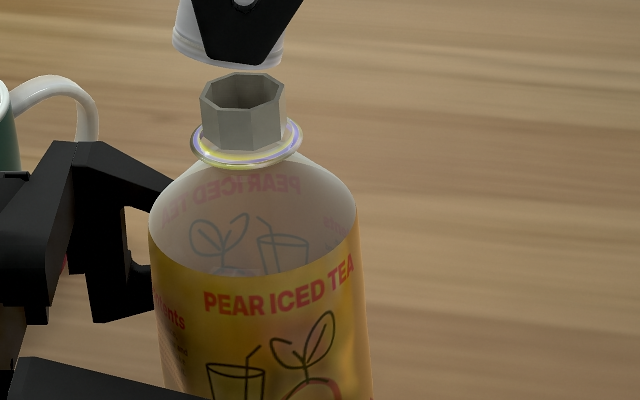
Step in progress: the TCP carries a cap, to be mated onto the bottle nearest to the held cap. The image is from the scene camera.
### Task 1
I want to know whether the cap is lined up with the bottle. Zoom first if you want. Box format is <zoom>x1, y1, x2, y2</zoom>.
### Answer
<zoom>110, 0, 300, 190</zoom>
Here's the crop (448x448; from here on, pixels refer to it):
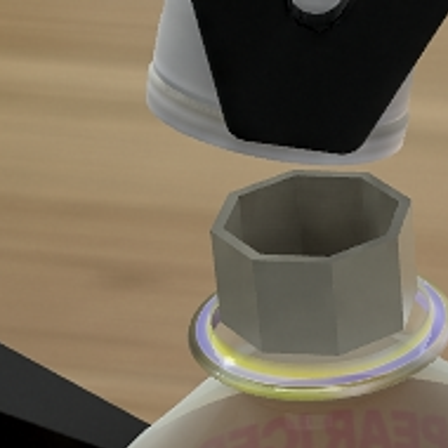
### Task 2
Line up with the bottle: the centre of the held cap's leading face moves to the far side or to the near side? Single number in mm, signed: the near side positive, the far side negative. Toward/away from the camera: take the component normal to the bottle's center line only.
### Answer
0
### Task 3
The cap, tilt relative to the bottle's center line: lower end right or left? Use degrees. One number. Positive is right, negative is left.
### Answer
-14
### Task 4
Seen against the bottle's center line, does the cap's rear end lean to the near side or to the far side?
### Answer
Far side
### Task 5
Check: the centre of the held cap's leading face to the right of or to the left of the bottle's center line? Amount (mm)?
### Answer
Left, 3 mm
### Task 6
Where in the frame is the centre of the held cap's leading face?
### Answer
[275, 118]
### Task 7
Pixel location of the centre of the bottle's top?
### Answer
[311, 214]
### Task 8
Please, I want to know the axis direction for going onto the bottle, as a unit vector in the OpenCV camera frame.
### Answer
[0.04, 0.83, 0.55]
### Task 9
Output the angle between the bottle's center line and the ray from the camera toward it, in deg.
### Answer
62°
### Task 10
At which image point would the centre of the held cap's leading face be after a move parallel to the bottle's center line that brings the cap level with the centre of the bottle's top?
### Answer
[284, 218]
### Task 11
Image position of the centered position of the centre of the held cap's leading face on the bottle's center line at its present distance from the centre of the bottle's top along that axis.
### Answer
[302, 114]
